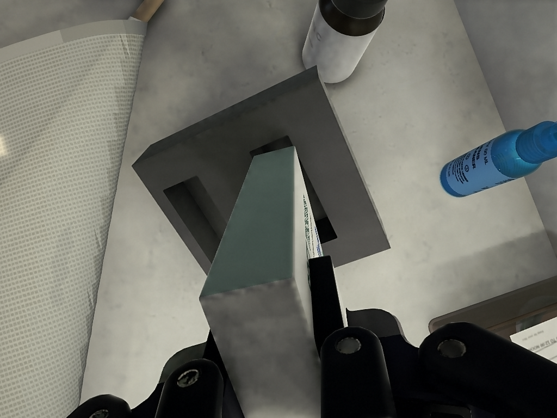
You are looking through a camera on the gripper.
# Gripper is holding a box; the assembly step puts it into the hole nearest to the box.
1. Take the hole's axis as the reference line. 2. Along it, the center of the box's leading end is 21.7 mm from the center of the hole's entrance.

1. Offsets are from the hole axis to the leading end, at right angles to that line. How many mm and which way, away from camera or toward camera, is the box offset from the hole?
2.1 mm toward the camera.
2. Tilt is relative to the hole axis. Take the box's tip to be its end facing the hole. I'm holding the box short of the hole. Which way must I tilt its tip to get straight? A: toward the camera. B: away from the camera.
A
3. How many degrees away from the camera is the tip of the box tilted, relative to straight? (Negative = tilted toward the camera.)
8°
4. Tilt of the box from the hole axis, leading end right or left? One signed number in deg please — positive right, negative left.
0
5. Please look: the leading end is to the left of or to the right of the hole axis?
Left
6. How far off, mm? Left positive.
1.8 mm
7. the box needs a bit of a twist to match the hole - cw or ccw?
ccw
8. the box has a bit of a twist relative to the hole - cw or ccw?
cw
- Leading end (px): [291, 213]
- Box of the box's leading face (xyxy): [253, 145, 326, 274]
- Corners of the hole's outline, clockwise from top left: [248, 151], [287, 134], [337, 237], [302, 251]
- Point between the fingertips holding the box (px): [284, 293]
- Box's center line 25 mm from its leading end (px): [291, 234]
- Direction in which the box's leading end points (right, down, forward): [0.04, -0.36, 0.93]
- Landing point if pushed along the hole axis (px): [292, 193]
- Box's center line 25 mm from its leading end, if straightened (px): [290, 241]
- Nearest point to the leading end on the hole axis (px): [295, 217]
